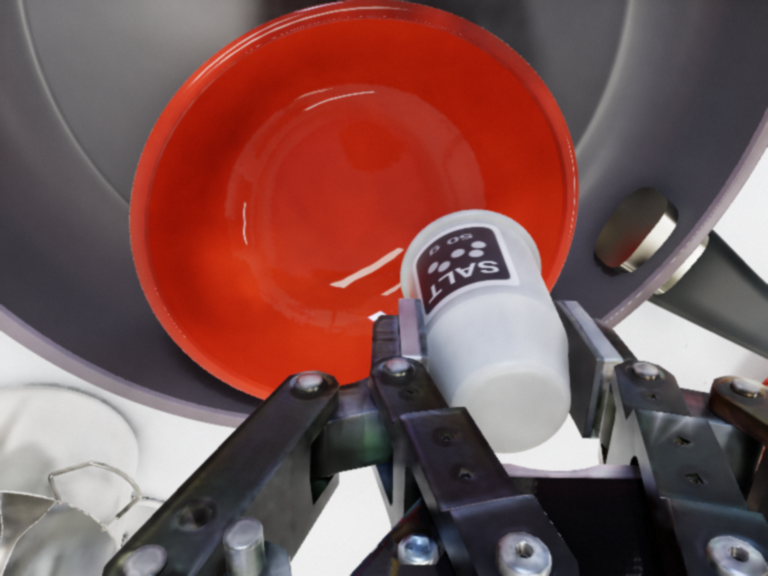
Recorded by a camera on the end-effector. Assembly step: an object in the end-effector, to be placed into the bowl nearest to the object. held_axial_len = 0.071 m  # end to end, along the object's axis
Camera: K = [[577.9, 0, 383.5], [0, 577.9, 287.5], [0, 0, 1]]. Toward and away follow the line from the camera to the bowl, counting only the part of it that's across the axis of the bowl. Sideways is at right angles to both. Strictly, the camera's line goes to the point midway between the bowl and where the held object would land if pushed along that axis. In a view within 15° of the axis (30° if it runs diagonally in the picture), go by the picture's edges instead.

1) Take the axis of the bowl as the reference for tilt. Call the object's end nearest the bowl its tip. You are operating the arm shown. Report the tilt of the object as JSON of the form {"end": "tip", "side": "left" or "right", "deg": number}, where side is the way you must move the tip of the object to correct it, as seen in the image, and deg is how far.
{"end": "tip", "side": "left", "deg": 8}

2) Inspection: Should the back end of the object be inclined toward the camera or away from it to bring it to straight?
The back end should be inclined 8° away from the camera.

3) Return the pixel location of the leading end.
[469, 273]

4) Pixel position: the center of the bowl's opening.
[370, 247]

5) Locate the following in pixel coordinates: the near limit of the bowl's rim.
[257, 46]

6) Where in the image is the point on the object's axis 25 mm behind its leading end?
[481, 311]

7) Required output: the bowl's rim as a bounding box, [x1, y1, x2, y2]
[144, 17, 567, 403]

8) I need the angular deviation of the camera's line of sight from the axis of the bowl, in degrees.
30

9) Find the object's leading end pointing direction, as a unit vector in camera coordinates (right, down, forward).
[-0.01, -0.47, 0.88]

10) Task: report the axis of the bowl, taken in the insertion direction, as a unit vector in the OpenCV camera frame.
[-0.20, -0.52, 0.83]

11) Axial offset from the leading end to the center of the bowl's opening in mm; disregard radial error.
25.7 mm

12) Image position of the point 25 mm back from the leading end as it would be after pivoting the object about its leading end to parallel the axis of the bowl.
[496, 315]

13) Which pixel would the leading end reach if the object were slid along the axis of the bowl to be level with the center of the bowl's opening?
[447, 238]
